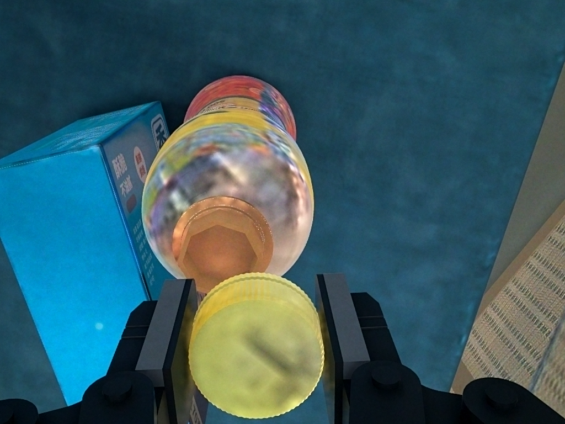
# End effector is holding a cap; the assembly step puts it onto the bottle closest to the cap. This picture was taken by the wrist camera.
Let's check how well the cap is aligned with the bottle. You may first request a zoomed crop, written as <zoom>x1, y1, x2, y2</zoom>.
<zoom>180, 174, 430, 424</zoom>
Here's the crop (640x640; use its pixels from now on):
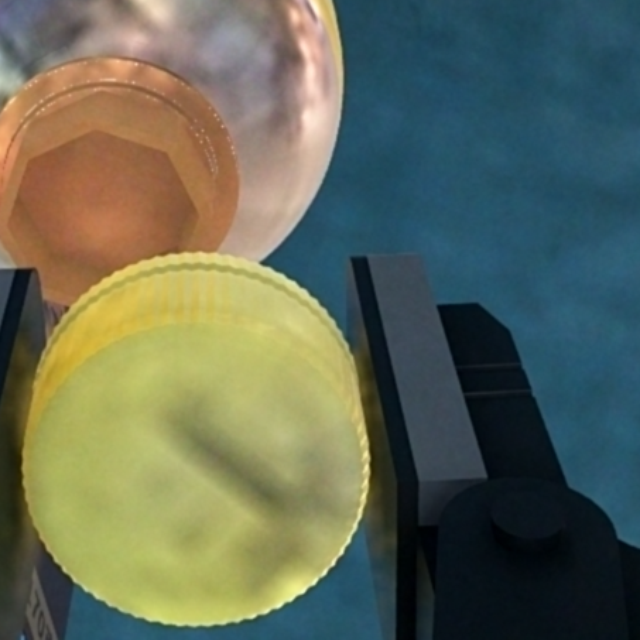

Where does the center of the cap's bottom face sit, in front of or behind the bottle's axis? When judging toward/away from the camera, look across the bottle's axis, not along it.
Behind

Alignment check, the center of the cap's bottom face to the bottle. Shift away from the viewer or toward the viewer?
Toward

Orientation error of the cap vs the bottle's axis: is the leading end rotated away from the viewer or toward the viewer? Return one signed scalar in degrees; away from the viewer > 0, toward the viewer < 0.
3

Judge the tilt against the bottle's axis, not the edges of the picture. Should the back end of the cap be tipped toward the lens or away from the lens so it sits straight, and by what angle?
Away from the lens, 3°

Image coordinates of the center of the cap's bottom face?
(197, 404)

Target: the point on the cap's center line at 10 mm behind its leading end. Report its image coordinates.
(194, 456)

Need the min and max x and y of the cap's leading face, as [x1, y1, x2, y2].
[33, 250, 360, 549]

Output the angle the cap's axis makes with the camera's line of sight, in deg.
26 degrees

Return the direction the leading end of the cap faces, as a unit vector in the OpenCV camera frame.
[-0.02, -0.25, 0.97]

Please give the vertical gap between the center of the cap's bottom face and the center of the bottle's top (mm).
35 mm

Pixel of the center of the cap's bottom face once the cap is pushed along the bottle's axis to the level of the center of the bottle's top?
(204, 251)

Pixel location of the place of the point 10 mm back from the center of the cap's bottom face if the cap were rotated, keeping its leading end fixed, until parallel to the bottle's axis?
(195, 461)

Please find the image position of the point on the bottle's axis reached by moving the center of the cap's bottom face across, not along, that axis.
(71, 366)
